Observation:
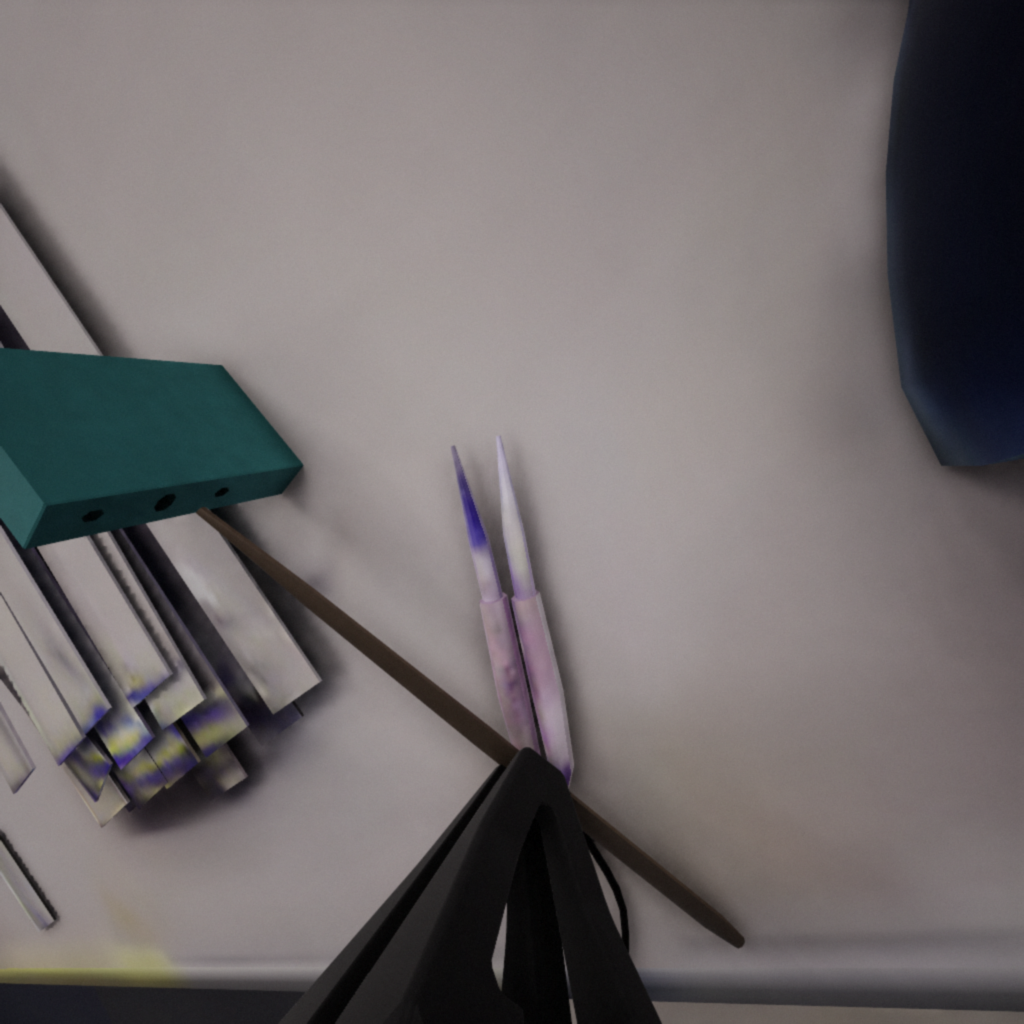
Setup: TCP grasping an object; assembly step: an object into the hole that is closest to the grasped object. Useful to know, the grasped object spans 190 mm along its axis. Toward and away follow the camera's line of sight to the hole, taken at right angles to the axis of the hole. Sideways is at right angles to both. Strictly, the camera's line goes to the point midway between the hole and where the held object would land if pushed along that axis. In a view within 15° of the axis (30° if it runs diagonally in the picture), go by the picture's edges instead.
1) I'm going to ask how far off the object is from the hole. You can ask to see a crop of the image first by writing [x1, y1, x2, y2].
[110, 450, 320, 660]
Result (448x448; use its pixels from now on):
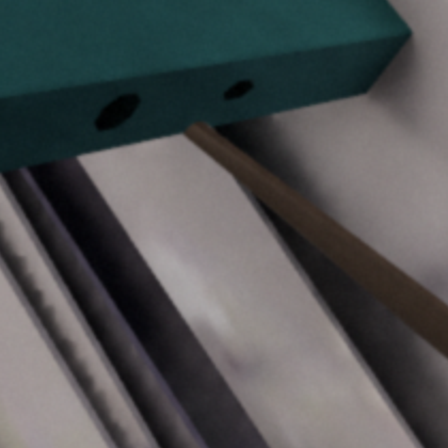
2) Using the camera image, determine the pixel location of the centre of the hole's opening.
[117, 112]
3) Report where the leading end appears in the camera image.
[193, 128]
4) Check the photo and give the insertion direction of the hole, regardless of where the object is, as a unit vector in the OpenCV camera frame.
[-0.65, -0.76, 0.08]
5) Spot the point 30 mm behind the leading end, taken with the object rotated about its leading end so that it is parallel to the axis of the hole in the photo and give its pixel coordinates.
[344, 319]
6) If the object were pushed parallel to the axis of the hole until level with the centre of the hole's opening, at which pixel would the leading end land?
[161, 87]
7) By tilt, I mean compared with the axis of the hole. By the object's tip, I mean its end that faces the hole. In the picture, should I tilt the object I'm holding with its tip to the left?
No
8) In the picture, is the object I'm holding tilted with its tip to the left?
Yes
